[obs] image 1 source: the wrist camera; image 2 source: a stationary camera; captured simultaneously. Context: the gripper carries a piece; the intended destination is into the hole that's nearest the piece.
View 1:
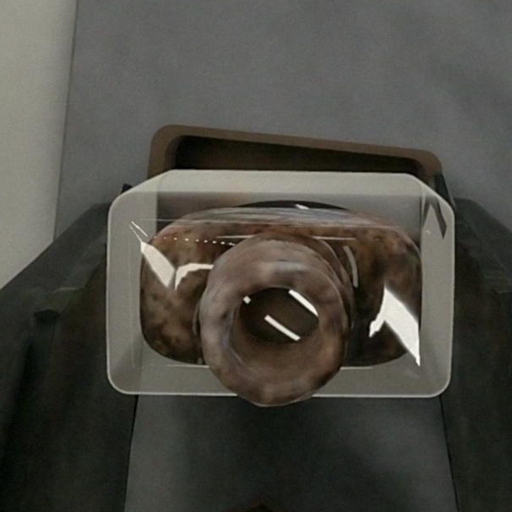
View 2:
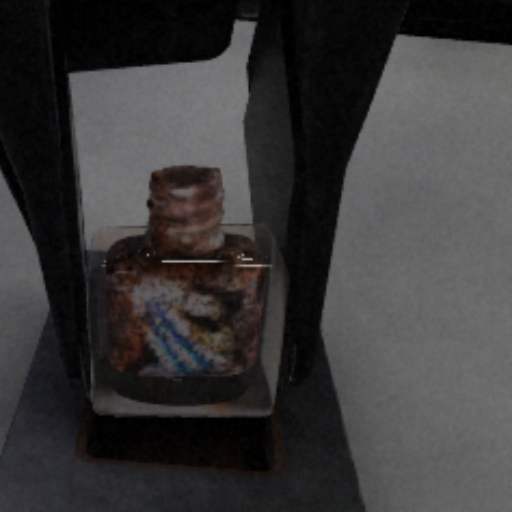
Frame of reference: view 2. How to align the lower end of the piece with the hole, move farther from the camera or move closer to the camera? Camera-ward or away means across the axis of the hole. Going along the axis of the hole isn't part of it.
Closer
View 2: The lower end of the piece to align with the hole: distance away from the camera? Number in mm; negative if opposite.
-1.7
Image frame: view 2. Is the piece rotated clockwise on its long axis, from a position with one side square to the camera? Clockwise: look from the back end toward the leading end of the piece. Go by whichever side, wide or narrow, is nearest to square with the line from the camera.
No
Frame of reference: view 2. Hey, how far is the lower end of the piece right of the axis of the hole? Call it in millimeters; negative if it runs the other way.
-0.3
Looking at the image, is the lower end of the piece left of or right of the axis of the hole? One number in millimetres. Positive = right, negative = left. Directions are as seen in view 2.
-0.3
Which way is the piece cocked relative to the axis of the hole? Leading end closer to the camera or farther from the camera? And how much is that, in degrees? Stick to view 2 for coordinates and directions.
Closer, 2°
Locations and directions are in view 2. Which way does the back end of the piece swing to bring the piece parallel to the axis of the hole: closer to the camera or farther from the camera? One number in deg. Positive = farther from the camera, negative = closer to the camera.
-2
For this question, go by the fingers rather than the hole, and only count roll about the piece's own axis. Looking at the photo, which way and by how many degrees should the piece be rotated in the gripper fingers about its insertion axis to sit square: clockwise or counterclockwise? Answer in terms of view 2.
counterclockwise, 2°
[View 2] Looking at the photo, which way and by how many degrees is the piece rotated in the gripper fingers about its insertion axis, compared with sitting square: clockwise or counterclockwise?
clockwise, 2°
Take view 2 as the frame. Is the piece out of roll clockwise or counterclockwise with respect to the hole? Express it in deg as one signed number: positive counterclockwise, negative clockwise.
5
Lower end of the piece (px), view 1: [289, 247]
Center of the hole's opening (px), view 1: [290, 227]
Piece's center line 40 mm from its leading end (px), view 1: [276, 319]
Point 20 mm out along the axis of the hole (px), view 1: [285, 245]
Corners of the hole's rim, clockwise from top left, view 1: [166, 132], [429, 159], [412, 320], [150, 295]
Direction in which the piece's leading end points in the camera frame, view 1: [-0.02, -0.05, 1.00]
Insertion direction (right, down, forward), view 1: [-0.02, -0.02, 1.00]
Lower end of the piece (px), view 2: [179, 389]
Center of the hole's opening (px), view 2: [179, 425]
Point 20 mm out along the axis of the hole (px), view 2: [182, 347]
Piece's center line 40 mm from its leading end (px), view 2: [185, 205]
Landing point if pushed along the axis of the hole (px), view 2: [178, 419]
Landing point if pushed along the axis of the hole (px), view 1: [291, 239]
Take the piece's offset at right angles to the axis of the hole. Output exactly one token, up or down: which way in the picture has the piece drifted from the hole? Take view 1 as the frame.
down
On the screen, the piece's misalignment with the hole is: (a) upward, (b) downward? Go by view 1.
(b) downward
